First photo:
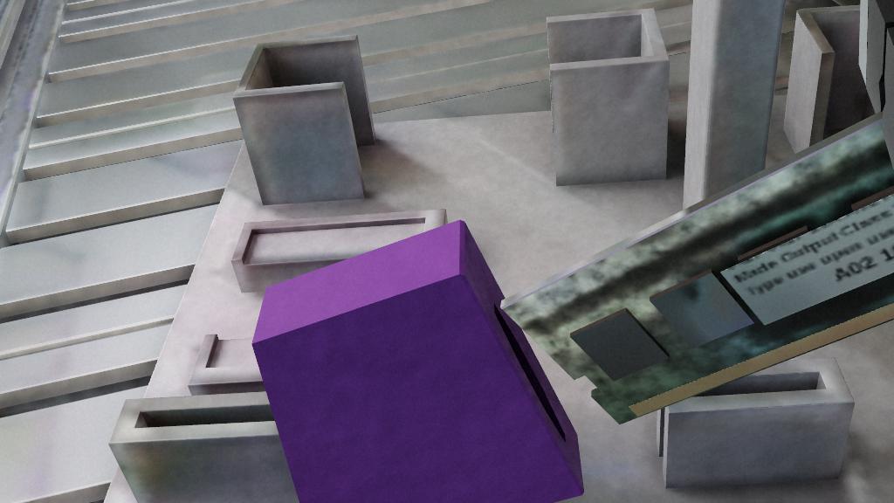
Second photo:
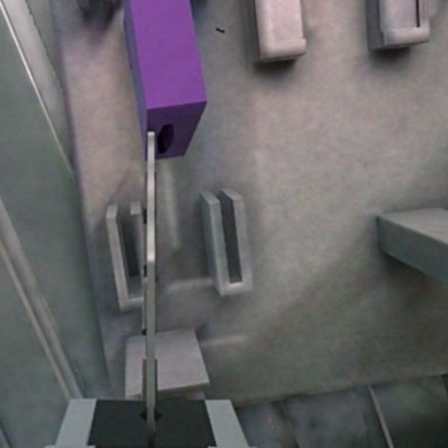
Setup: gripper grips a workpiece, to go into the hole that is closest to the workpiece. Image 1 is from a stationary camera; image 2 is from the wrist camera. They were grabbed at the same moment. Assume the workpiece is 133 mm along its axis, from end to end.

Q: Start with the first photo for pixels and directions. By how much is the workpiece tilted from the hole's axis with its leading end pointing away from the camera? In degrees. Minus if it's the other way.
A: 18
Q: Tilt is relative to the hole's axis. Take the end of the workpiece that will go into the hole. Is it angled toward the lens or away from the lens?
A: Away from the lens
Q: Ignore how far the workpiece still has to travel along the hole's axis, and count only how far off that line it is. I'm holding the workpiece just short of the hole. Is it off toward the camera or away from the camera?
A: It's off toward the camera.
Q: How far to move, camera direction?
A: 7.7 mm away from the camera.
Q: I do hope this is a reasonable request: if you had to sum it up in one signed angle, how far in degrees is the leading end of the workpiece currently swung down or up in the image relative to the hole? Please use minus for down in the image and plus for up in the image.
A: -6°
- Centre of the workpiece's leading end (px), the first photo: [562, 365]
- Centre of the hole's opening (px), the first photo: [531, 377]
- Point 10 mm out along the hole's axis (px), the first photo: [588, 359]
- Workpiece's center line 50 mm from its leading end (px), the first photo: [873, 229]
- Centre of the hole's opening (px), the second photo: [164, 140]
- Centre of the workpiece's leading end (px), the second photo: [150, 163]
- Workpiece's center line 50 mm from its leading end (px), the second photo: [149, 362]
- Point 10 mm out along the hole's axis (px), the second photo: [170, 174]
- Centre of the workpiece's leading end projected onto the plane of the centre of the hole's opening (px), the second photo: [146, 138]
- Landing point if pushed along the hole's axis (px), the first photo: [521, 377]
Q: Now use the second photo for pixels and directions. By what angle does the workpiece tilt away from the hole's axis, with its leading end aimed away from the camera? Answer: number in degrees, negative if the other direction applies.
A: 17
